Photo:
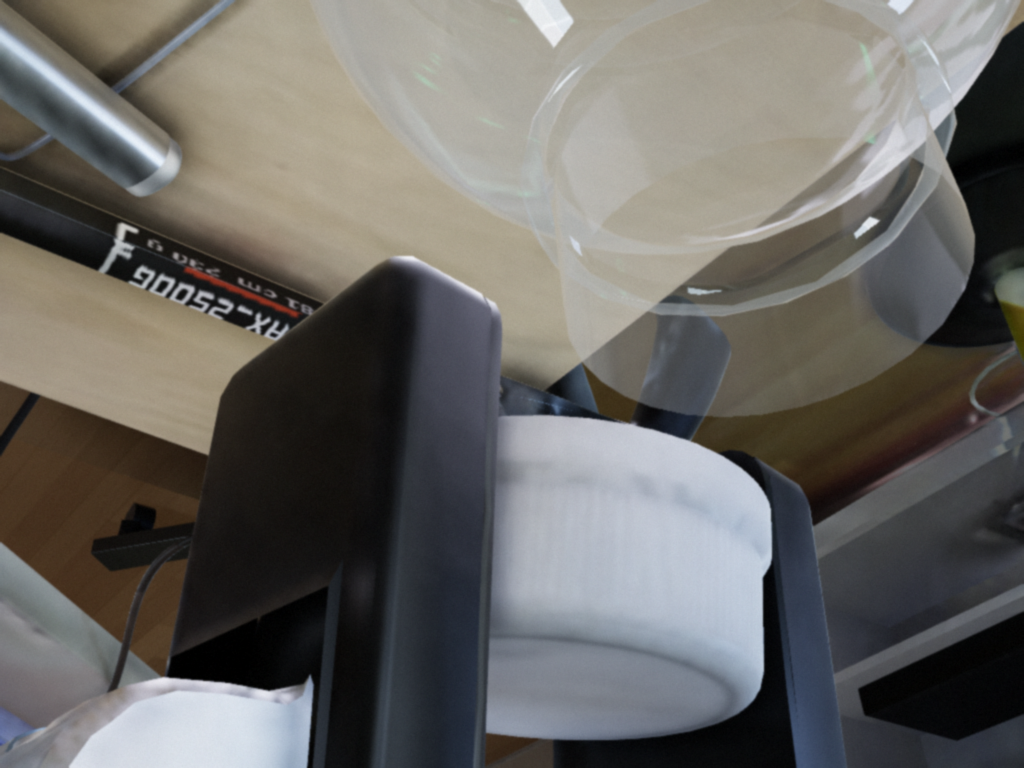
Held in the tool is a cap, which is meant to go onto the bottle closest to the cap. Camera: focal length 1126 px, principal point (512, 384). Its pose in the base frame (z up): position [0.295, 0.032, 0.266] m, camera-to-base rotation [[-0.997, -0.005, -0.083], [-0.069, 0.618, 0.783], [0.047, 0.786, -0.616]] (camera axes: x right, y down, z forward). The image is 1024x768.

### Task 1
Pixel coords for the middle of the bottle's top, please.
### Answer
(735, 184)
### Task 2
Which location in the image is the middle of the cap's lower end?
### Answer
(555, 513)
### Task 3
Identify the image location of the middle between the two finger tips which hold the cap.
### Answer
(528, 427)
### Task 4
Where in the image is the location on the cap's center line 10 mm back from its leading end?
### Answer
(547, 660)
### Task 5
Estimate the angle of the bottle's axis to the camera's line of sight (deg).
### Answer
44
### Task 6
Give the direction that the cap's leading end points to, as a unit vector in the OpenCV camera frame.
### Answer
[0.07, -0.87, 0.50]
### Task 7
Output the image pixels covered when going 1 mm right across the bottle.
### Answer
16.0
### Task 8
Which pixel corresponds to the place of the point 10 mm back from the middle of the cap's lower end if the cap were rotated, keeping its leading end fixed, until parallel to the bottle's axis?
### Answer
(566, 652)
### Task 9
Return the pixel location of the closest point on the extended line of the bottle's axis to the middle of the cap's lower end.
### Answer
(778, 352)
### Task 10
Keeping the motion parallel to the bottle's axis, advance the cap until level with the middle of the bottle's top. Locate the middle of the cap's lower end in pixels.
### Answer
(542, 353)
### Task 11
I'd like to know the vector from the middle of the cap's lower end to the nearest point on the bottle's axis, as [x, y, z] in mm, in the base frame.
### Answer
[-10.9, -17.0, 0.0]
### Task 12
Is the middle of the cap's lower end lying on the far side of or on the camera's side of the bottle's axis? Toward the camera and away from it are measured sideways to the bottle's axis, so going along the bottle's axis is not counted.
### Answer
Far side
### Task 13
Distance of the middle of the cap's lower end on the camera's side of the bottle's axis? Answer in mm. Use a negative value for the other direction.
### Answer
-13.7
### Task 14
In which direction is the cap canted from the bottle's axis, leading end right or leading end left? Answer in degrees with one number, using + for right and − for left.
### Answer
+8
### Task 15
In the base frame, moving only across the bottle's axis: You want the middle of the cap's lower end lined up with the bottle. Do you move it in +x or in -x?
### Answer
-x
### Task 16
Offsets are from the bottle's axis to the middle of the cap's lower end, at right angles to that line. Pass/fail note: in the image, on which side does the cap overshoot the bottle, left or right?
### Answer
Left
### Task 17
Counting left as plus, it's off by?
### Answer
14.9 mm
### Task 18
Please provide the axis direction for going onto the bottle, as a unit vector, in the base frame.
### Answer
[0.00, 0.00, -1.00]
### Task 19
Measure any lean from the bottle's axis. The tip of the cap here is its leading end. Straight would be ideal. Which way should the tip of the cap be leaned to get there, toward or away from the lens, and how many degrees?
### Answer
Away from the lens, 7°
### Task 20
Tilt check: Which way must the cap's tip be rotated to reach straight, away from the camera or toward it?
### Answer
The tip must be rotated 7° away from the camera.
